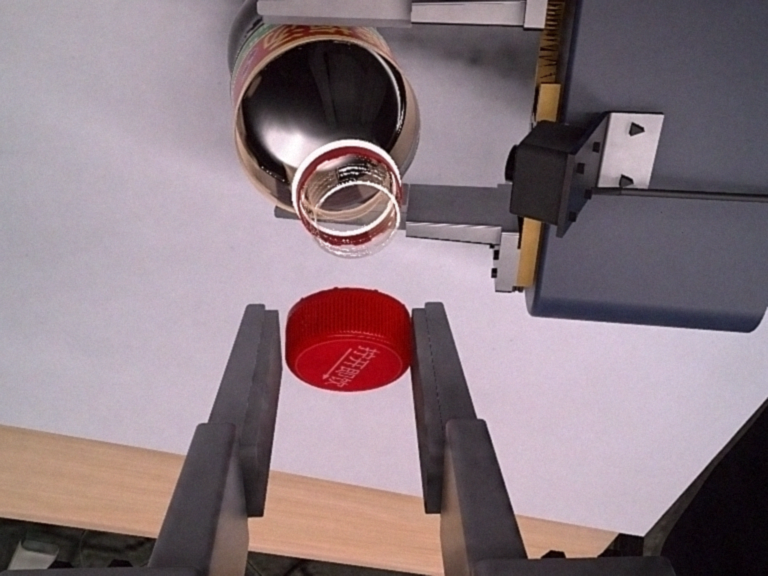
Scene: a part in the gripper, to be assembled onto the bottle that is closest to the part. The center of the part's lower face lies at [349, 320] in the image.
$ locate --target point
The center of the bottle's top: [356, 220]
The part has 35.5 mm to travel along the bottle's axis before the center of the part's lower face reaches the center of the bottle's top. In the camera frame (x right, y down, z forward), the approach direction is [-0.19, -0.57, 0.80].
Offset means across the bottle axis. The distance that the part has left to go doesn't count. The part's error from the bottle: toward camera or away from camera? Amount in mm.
Away from camera, 4.5 mm.
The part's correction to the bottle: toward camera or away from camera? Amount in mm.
Toward camera, 4.5 mm.
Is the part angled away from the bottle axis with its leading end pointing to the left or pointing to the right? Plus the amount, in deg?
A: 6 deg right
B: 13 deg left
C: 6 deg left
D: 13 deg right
D
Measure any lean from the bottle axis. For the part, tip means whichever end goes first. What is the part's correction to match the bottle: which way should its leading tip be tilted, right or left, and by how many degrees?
Left, 13 degrees
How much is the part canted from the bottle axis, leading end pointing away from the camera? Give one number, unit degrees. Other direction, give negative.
-19
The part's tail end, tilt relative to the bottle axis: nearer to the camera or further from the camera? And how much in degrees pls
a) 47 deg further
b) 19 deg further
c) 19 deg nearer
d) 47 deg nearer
b
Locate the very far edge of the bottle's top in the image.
[366, 258]
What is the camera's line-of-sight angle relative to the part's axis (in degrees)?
58 deg
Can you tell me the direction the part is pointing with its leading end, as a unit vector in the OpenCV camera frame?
[-0.02, -0.83, 0.56]
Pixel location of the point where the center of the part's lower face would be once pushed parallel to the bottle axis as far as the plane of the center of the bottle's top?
[329, 242]
